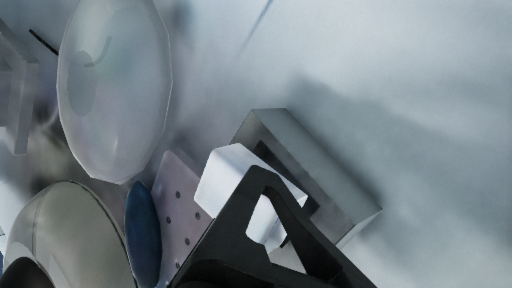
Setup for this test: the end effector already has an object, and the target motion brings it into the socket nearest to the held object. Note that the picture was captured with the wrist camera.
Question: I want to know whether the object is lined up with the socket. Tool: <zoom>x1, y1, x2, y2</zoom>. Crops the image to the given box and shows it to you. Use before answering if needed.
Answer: <zoom>160, 78, 370, 288</zoom>
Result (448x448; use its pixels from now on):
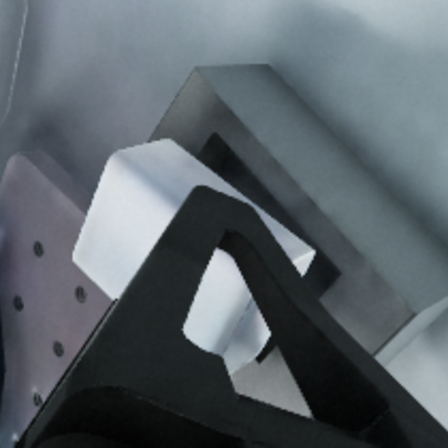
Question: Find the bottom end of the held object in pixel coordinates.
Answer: (215, 243)
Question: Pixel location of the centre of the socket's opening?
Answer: (237, 246)
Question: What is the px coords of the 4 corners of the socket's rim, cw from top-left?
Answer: (215, 128), (342, 273), (259, 364), (150, 223)
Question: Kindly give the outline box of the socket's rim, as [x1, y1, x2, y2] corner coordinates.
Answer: [150, 128, 342, 364]
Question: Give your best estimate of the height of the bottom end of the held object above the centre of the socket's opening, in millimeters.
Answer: 4.3 mm
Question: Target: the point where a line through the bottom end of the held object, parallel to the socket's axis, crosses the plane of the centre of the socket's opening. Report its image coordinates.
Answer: (226, 240)
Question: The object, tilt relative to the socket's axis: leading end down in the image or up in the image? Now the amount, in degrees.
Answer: Up, 5°
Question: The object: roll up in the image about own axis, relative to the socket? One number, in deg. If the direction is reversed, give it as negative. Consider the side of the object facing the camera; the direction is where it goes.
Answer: +10
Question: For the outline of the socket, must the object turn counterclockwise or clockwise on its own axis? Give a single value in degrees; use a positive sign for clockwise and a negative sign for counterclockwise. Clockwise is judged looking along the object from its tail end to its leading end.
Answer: +10
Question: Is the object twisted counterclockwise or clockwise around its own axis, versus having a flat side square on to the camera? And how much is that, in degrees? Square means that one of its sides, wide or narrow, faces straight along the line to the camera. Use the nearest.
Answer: Counterclockwise, 32°
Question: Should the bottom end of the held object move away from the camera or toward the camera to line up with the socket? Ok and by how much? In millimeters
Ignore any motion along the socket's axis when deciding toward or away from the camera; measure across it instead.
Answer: Toward, 2.7 mm
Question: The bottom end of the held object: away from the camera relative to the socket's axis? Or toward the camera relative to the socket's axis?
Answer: Away
